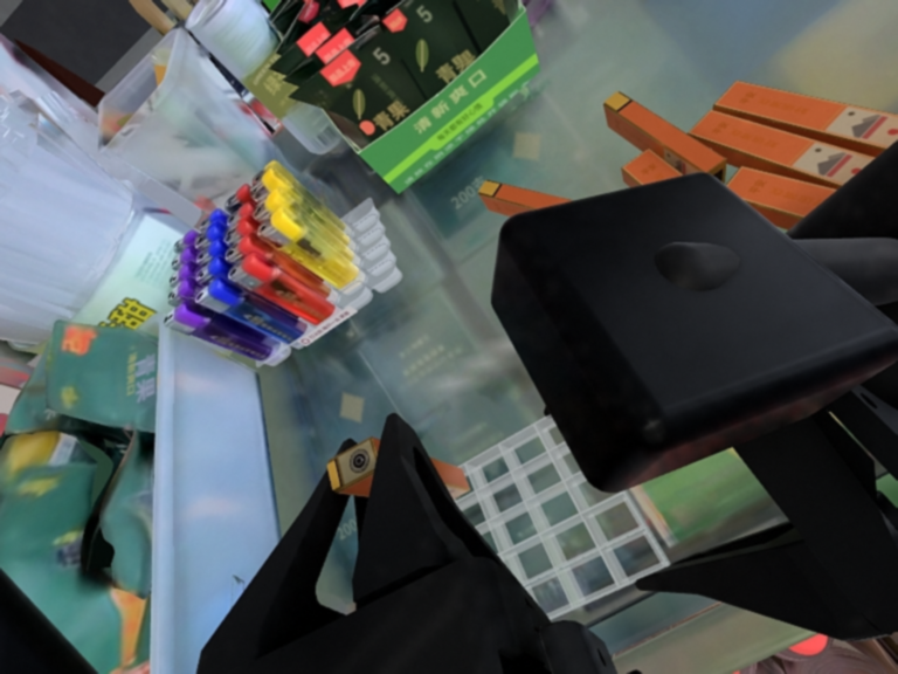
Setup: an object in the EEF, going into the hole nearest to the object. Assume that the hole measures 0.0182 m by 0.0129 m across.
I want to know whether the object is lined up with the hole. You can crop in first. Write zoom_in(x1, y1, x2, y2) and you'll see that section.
zoom_in(390, 450, 510, 570)
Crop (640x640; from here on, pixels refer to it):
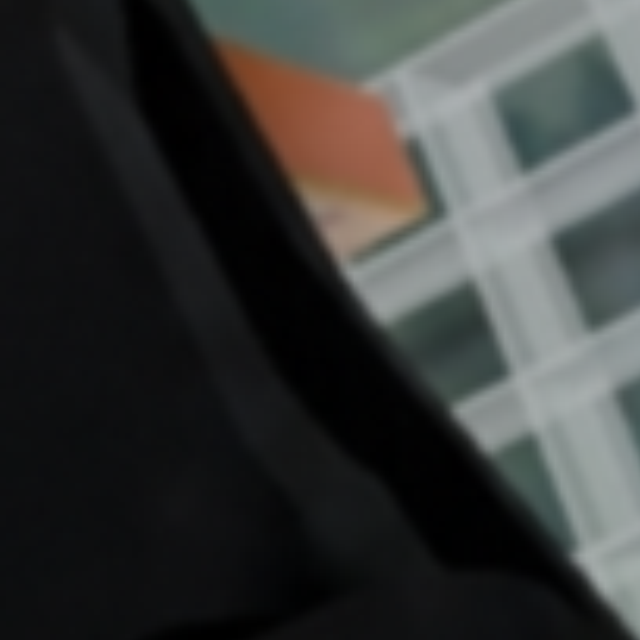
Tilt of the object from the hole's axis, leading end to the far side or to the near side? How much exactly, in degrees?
Far side, 5°
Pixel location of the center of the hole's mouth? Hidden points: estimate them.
(335, 194)
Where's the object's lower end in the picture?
(323, 196)
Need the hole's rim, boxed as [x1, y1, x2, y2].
[229, 78, 448, 312]
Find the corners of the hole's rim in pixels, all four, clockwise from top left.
(229, 174), (391, 78), (448, 215), (278, 312)
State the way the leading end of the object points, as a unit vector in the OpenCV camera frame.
[0.38, 0.39, 0.84]
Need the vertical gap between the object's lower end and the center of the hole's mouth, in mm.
1.5 mm
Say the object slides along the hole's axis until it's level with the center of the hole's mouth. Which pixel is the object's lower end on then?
(331, 198)
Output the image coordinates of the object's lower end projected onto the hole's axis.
(328, 192)
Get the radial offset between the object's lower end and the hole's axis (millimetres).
0.6 mm
